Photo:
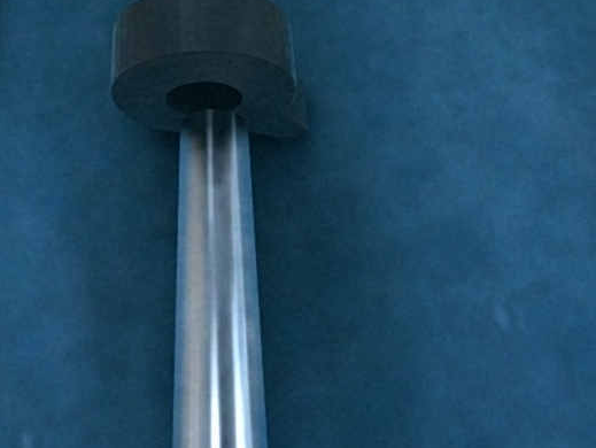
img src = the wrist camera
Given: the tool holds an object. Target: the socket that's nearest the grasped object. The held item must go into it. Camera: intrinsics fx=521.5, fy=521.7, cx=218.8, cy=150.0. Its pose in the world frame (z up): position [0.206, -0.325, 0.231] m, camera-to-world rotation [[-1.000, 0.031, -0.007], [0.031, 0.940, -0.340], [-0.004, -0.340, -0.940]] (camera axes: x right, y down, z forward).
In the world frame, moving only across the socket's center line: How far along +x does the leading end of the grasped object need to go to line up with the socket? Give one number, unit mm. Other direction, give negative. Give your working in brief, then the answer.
Move right ≈ -3.7 mm, along [-1.00, 0.00, -0.01]
Move farther from the camera ≈ -16.1 mm, along [0.01, 0.00, -1.00]
x: -3.7 × -1.0 + -16.1 × 0.01 = 3.5 mm
Answer: 3.5
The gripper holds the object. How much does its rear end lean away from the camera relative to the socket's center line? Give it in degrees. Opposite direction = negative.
-13
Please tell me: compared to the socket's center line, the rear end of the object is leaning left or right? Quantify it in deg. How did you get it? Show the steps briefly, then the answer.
Leading end at (214, 128)
50 mm back along its center line: (216, 241)
If it were straight, that would be at (217, 249)
The difference has a component of 1.6 px left
At about 2.68 px/mm, that's 1.6 / 2.68 = 0.6 mm
Its rear end leans asin(0.6 / 50) = 1° that way, so its leading end points right
Answer: 1° left
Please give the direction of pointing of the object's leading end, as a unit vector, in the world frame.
[-0.01, -0.98, -0.22]
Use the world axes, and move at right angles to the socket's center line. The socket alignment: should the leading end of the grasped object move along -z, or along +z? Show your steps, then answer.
Move right ≈ -3.7 mm, along [-1.00, 0.00, -0.01]
Move farther from the camera ≈ -16.1 mm, along [0.01, 0.00, -1.00]
z: -3.7 × -0.01 + -16.1 × -1.0 = 16.1 mm
Answer: +z
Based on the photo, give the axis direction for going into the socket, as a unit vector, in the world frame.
[0.00, -1.00, 0.00]
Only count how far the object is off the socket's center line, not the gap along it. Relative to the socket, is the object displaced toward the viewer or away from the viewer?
Away from the viewer
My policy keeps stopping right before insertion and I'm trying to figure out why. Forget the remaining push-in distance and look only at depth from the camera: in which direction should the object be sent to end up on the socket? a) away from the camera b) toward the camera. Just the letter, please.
b
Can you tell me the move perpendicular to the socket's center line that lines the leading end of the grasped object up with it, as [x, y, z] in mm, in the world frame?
[3.5, 0.0, 16.1]
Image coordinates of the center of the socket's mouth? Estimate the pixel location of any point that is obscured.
(204, 99)
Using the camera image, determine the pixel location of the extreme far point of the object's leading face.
(214, 147)
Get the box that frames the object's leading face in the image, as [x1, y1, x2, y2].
[180, 108, 247, 147]
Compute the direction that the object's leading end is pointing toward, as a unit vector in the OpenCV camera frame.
[-0.02, -0.84, 0.54]
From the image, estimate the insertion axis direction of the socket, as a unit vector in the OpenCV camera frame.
[-0.03, -0.94, 0.34]
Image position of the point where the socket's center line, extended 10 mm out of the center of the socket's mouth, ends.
(204, 123)
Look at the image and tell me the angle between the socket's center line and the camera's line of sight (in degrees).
65
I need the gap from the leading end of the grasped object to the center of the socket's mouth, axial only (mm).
5.7
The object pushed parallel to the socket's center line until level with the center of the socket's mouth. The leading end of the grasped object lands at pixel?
(213, 116)
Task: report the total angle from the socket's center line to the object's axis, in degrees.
13
